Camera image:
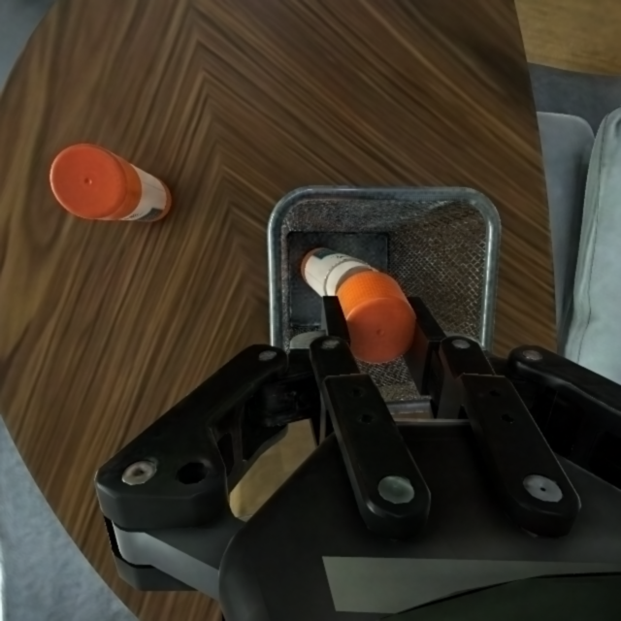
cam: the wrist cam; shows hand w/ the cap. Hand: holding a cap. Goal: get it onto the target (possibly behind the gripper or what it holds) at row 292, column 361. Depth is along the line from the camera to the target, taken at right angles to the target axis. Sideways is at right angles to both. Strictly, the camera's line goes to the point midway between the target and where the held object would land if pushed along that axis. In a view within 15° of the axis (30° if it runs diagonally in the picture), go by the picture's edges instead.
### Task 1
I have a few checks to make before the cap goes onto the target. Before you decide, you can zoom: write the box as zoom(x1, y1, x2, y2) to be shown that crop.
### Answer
zoom(290, 240, 420, 370)
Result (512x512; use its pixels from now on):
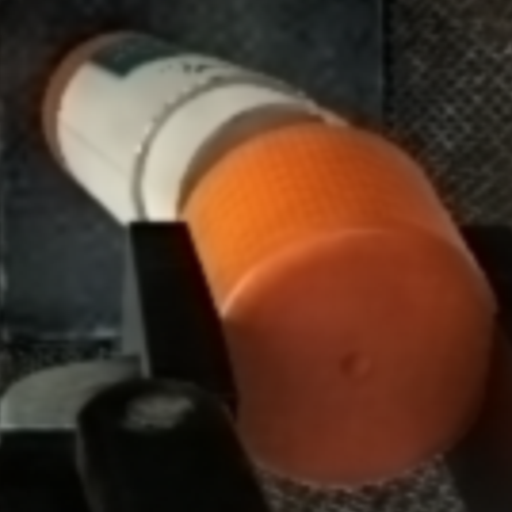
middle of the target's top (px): (281, 209)
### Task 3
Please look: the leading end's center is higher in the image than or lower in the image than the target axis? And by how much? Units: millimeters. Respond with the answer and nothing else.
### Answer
lower, 2.2 mm
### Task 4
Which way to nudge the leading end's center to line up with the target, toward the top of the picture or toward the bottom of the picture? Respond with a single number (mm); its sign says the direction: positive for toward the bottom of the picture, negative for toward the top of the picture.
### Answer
-2.2
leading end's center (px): (308, 249)
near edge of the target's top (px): (191, 155)
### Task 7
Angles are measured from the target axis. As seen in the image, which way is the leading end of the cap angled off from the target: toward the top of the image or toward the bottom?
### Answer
top
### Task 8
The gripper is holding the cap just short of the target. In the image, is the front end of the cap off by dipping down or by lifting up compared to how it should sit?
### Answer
up
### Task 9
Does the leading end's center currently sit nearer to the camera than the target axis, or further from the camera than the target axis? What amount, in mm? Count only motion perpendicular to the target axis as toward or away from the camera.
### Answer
nearer, 0.5 mm
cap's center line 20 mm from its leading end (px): (345, 342)
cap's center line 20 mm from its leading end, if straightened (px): (372, 289)
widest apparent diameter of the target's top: 216 px
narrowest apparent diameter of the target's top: 203 px
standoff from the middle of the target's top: 15.6 mm
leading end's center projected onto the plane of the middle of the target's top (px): (267, 224)
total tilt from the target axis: 16 deg
